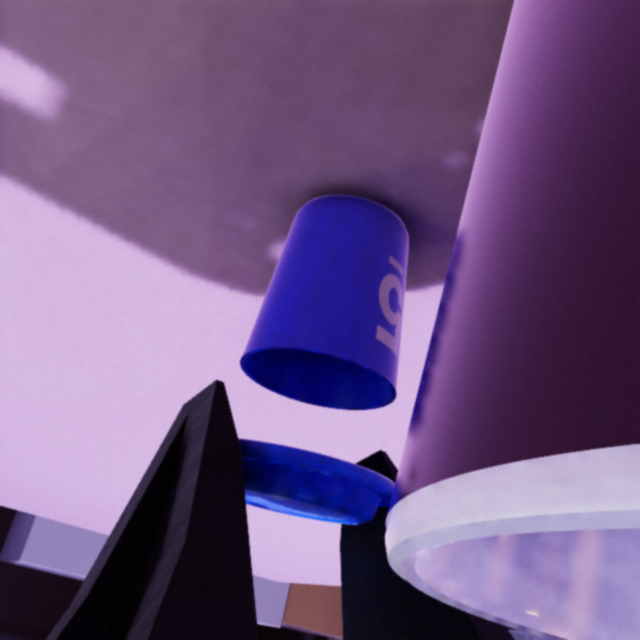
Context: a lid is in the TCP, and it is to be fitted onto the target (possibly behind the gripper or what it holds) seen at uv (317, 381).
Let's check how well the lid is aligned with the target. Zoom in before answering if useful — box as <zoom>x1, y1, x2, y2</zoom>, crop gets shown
<zoom>120, 190, 470, 540</zoom>
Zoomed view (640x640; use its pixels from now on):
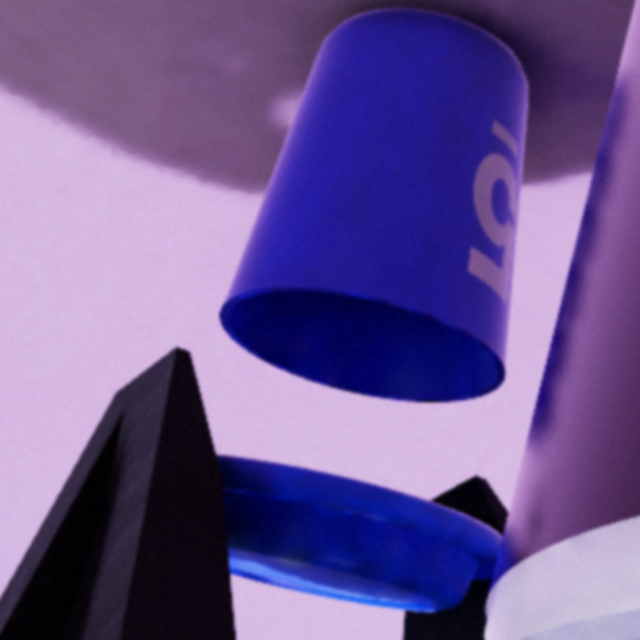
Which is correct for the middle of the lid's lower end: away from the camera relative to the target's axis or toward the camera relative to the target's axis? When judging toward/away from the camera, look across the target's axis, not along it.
toward
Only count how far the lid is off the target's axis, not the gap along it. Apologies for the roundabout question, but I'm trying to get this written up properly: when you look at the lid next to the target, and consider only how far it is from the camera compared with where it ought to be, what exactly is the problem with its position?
It's too close to the camera
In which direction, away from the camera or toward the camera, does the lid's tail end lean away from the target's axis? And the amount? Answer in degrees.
away, 4°
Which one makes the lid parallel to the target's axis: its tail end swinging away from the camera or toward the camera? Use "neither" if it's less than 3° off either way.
toward
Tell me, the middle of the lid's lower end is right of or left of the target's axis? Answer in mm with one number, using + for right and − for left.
-0.5
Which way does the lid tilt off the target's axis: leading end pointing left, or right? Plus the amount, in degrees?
0°
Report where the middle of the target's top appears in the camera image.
[361, 349]
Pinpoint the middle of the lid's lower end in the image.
[320, 504]
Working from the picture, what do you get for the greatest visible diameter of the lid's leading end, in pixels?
392 px
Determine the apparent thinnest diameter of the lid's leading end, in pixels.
63 px
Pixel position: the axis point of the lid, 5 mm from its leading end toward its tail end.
[309, 555]
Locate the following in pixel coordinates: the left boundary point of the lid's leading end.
[130, 462]
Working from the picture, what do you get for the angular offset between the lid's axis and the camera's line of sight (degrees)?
81°
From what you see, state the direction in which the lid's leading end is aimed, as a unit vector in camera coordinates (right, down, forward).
[0.21, -0.92, 0.35]
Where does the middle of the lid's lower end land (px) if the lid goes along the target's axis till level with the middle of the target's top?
[358, 337]
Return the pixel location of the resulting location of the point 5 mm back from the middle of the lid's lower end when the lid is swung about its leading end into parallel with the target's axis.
[309, 554]
